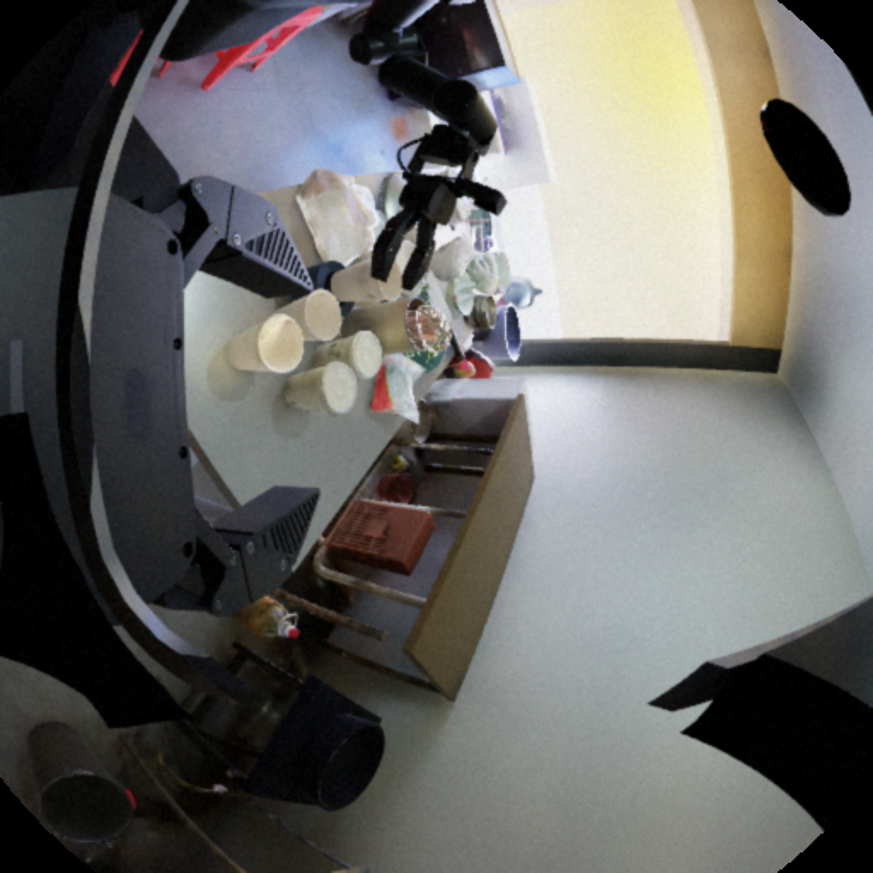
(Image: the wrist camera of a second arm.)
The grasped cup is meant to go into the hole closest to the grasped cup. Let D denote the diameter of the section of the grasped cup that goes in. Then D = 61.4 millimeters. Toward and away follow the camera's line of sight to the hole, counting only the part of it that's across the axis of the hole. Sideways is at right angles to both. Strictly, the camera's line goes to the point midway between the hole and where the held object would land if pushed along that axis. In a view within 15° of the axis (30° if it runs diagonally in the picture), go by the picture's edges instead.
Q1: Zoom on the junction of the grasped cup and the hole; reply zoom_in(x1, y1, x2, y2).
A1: zoom_in(310, 230, 490, 410)
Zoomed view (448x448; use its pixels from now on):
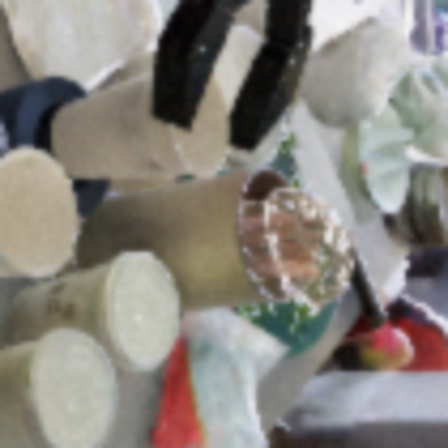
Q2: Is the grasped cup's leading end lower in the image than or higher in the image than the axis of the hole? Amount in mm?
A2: Unclear from this view: probably between 11.0 mm higher and 2.0 mm lower. I'd look again from closer, or from another side.
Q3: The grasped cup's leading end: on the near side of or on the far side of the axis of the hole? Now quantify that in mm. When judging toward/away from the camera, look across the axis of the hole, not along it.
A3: Hard to tell from this view: probably between 7.0 mm to the near side and 12.0 mm to the far side. A closer look or another angle would help.
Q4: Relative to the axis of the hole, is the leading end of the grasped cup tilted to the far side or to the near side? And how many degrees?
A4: 4° to the near side
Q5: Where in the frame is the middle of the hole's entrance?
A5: (66, 147)
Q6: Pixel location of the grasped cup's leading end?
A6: (73, 141)
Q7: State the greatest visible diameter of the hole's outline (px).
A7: 90
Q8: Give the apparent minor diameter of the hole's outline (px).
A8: 59
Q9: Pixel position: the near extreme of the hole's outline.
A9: (36, 154)
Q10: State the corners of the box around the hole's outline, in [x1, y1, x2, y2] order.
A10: [35, 102, 95, 192]
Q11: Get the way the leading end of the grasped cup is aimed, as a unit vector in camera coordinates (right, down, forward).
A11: [-0.92, -0.03, 0.39]
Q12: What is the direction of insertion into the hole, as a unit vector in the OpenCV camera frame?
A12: [-0.89, -0.04, 0.45]
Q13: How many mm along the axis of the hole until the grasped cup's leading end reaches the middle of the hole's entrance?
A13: Can't tell exactly at this size: roughly 0 to 61 mm. A closer look would settle it.
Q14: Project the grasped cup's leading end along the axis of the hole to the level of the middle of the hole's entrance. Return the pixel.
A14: (70, 142)
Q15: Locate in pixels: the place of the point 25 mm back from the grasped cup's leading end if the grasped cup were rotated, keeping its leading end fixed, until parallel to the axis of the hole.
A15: (101, 134)
